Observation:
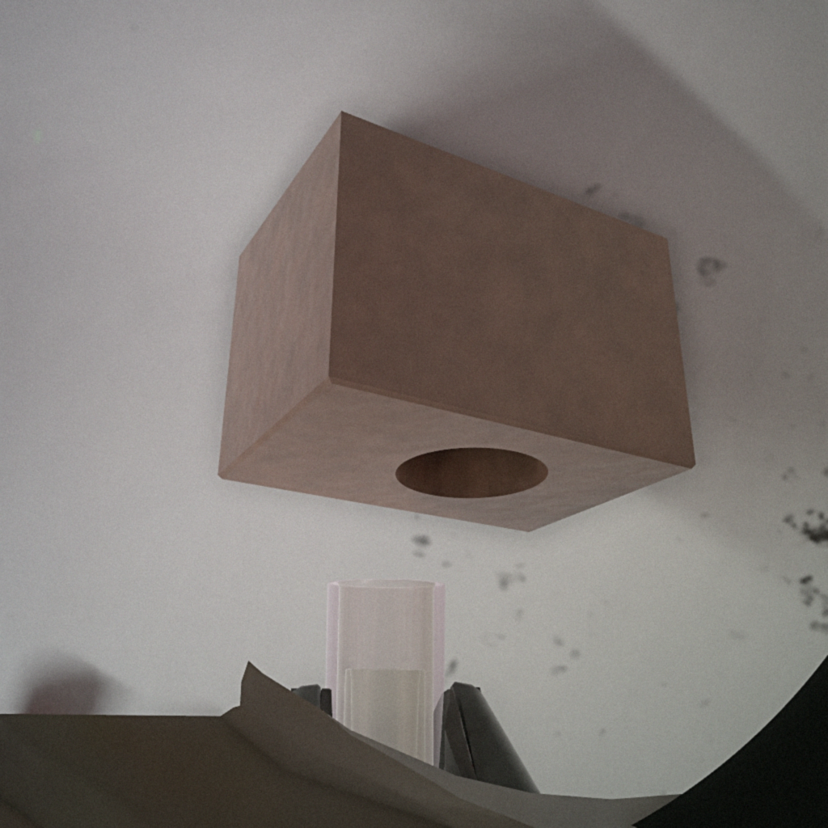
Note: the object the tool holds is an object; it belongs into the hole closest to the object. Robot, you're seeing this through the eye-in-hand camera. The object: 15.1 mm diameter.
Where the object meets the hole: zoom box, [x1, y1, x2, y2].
[50, 300, 550, 800]
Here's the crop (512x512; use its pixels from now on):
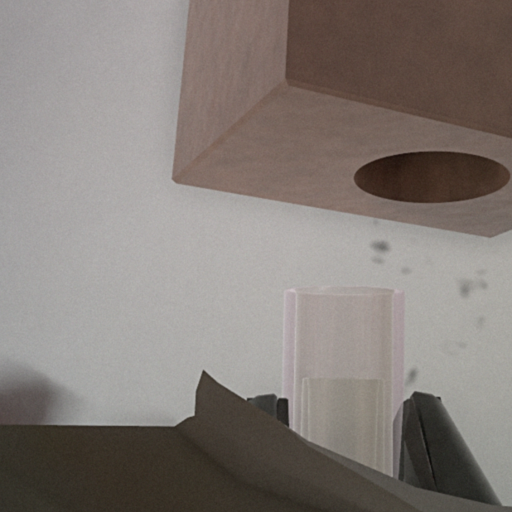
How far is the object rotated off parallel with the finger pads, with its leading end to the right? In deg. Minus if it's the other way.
0
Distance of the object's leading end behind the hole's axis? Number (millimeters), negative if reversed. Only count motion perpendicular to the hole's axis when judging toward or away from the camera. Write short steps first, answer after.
Leading end at (344, 290), hole at (431, 179)
Gap along the axis ≈ 15.2 mm
Pushed straight in, it lands at (346, 175)
Its miss has a component of 3.3 px toward the viewer
Scale that way ≈ 2.51 px/mm
Offset = 3.3 / 2.51 = 1.3 mm
Final answer: -1.3
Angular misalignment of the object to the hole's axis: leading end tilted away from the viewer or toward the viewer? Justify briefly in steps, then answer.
Leading end at (344, 290)
10 mm back along its center line: (343, 373)
If it were straight, that would be at (343, 372)
The difference has a component of 1.6 px away from the viewer
At about 1.18 px/mm, that's 1.6 / 1.18 = 1.4 mm
Its rear end leans asin(1.4 / 10) = 8° that way, so its leading end points toward the viewer
Final answer: Toward
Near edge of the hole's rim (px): (435, 151)
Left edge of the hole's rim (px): (353, 179)
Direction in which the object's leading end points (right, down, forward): [0.01, -0.97, 0.26]
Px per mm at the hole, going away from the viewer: 2.5
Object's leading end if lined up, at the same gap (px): (433, 292)
